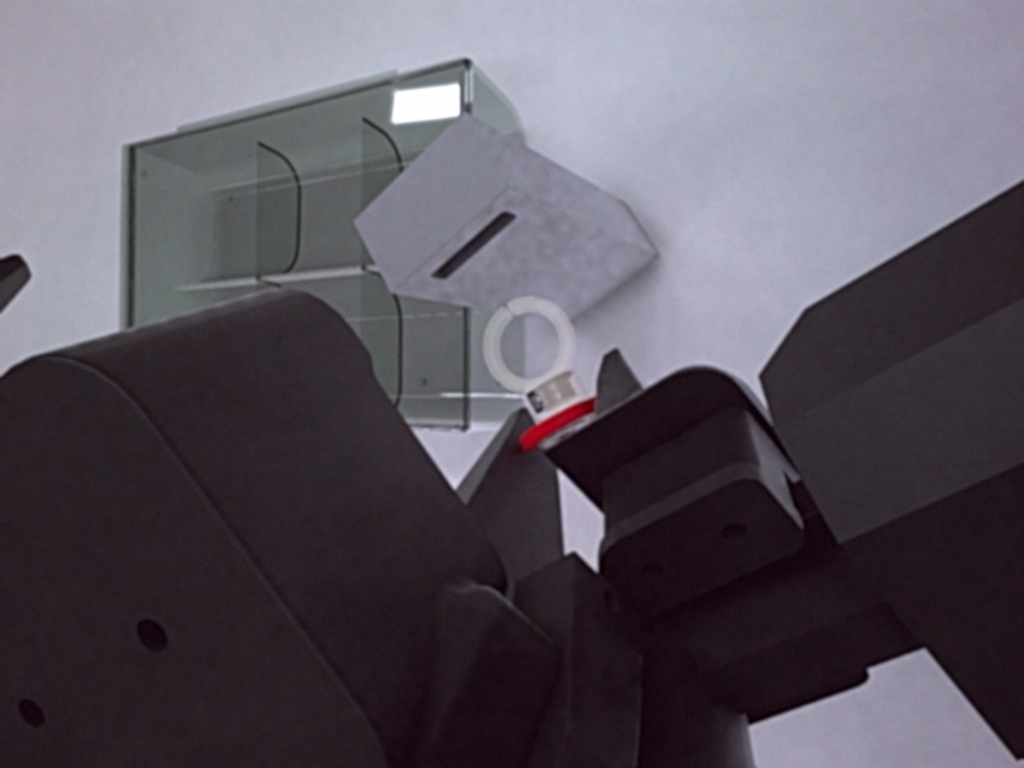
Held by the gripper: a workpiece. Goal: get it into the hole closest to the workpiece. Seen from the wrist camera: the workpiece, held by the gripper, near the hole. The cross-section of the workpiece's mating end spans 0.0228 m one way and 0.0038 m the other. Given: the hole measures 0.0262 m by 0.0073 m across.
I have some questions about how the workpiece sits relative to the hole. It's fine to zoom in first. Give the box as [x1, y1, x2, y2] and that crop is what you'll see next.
[250, 90, 640, 480]
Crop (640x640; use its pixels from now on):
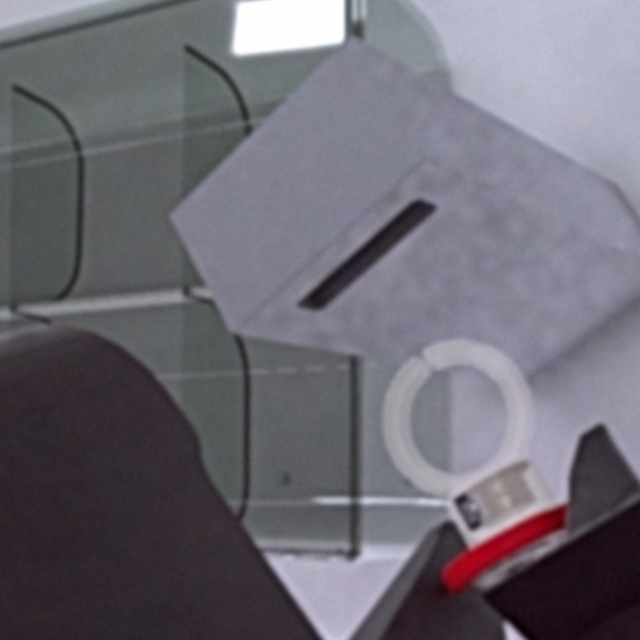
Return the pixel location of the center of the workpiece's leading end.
(421, 353)
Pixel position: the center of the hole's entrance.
(366, 257)
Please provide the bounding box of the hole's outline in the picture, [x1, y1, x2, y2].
[292, 196, 441, 312]
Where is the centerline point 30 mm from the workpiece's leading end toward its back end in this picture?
(519, 530)
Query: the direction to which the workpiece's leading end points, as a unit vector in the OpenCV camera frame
[-0.47, -0.86, 0.20]
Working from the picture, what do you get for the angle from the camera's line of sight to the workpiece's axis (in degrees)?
73 deg
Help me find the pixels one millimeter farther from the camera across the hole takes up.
3.0
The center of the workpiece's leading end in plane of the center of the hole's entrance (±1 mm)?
no
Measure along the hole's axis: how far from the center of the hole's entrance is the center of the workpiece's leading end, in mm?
18.0 mm
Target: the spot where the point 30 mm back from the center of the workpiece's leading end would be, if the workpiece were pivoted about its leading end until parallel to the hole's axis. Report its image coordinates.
(520, 526)
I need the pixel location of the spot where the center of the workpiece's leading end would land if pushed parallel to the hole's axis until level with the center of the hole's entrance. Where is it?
(365, 257)
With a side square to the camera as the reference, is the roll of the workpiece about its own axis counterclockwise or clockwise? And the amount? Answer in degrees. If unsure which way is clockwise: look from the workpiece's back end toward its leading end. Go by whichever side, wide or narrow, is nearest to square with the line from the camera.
counterclockwise, 18 deg
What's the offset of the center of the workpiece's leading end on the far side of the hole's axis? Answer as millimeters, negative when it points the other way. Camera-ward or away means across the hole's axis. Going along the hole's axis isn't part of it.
0.0
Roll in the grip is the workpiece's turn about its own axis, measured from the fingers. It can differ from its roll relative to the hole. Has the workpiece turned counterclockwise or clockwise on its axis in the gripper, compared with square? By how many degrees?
clockwise, 5 deg
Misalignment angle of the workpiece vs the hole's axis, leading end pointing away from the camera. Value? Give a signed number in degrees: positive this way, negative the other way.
-5
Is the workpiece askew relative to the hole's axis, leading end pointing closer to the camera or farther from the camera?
closer
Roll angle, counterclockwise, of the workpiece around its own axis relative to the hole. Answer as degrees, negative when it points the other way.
-6
